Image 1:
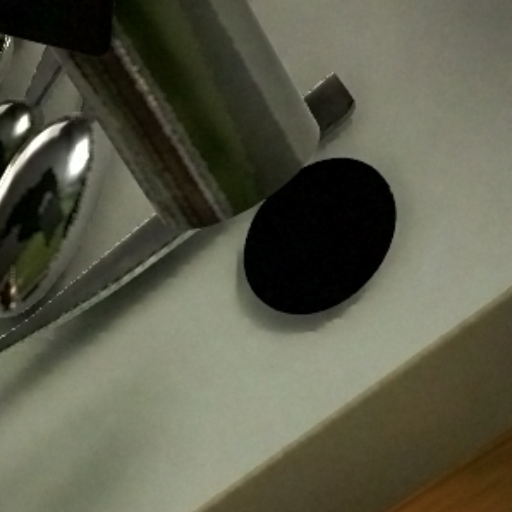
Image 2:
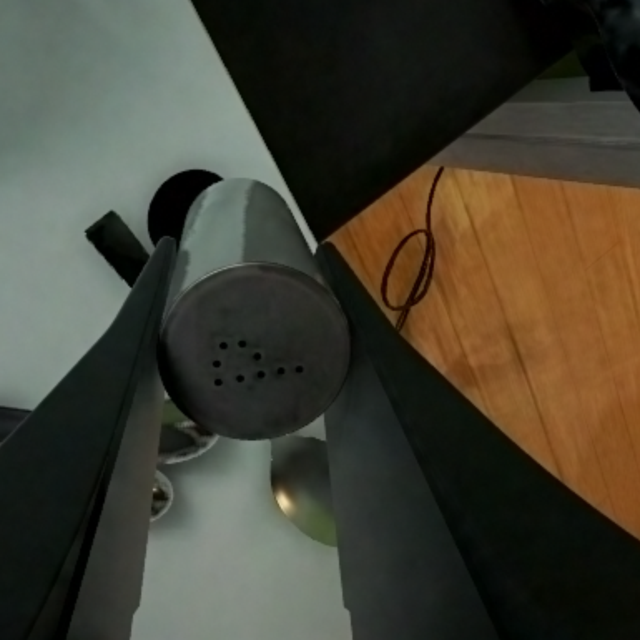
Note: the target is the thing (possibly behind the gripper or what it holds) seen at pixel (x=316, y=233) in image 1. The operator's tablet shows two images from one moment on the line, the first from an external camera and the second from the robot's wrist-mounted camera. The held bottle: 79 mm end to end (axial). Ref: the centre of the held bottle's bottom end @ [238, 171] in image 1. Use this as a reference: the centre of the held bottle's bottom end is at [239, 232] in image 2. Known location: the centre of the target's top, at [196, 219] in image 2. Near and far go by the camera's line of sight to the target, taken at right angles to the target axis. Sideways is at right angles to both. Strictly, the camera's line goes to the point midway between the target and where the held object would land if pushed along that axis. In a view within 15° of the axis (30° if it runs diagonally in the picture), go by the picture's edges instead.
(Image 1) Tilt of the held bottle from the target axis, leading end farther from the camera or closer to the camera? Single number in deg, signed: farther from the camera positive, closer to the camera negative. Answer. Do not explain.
-20
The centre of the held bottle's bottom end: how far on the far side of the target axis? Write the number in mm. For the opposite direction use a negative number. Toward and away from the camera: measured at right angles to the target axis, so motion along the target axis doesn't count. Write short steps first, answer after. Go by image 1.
Image 1: leading end at [238, 171], target at [316, 233]
Image 2: leading end at [239, 232], target at [196, 219]
Let g be the gap along the axis, d the offset away from image 1's camera, and s the offset downward in image 1
s ≈ 1.2 mm
In image 1 it looks 17.4 mm out along the axis: 0.67 g + 0.74 d = 17.4
In image 2 it looks -1.1 mm across the axis (down is positive): 0.94 d + 0.33 s = -1.1
Solving: g = 27.7 mm, d = -1.6 mm
Answer: -1.6
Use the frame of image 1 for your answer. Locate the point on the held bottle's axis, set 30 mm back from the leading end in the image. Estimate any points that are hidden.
[151, 28]
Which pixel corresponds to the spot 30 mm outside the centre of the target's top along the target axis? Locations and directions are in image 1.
[231, 155]
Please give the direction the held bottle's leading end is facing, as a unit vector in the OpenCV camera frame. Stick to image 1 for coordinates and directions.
[0.48, 0.72, 0.50]
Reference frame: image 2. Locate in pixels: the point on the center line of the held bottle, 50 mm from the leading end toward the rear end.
[247, 293]
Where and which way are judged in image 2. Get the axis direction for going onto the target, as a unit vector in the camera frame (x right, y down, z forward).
[-0.45, -0.19, 0.87]
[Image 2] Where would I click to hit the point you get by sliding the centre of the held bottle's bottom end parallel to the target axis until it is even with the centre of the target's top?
[201, 218]
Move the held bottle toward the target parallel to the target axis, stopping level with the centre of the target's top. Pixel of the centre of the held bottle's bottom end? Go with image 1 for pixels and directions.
[316, 242]
